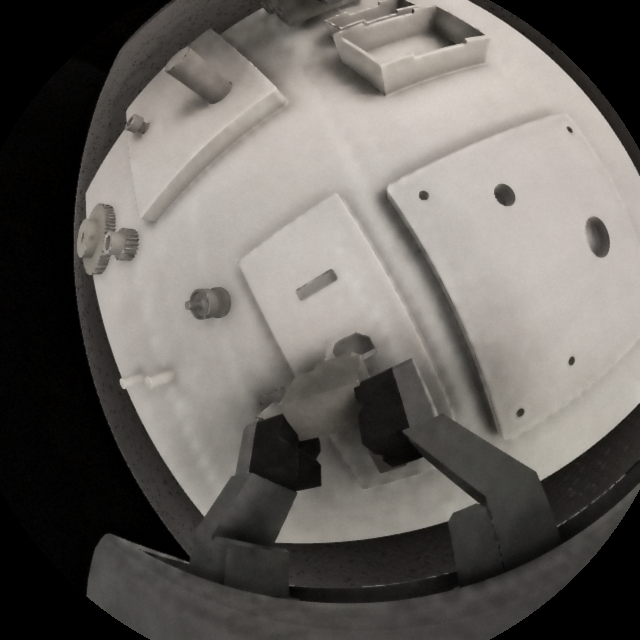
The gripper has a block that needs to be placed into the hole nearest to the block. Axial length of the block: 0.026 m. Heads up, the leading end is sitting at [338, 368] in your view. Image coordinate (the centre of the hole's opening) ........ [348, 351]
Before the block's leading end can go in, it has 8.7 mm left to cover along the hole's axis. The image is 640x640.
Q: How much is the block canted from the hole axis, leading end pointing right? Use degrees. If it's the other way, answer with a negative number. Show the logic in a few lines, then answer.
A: Leading end at [338, 368]
20 mm back along its center line: [330, 401]
If it were straight, that would be at [320, 390]
The difference has a component of 9.0 px right
At about 3.72 px/mm, that's 9.0 / 3.72 = 2.4 mm
Its back end leans asin(2.4 / 20) = 7° that way, so its leading end points left
Answer: -7
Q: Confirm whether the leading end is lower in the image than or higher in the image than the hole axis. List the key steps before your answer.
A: Leading end at [338, 368], hole at [348, 351]
Gap along the axis ≈ 8.7 mm
Pushed straight in, it lands at [344, 361]
Its miss has a component of 9.7 px down in the image
Scale that way ≈ 2.65 px/mm
Offset = 9.7 / 2.65 = 3.7 mm
Answer: lower
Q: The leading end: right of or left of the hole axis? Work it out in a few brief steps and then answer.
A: Leading end at [338, 368], hole at [348, 351]
Gap along the axis ≈ 8.7 mm
Pushed straight in, it lands at [344, 361]
Its miss has a component of 3.7 px left
Scale that way ≈ 2.7 px/mm
Offset = 3.7 / 2.7 = 1.4 mm
Answer: left
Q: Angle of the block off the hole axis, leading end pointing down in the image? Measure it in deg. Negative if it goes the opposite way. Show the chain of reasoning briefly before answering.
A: Leading end at [338, 368]
20 mm back along its center line: [330, 401]
If it were straight, that would be at [320, 390]
The difference has a component of 9.7 px down in the image
At about 3.45 px/mm, that's 9.7 / 3.45 = 2.8 mm
Its back end leans asin(2.8 / 20) = 8° that way, so its leading end points up in the image
Answer: -8
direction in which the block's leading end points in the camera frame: [0.18, -0.26, 0.95]
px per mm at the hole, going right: 2.7
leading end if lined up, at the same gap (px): [343, 357]
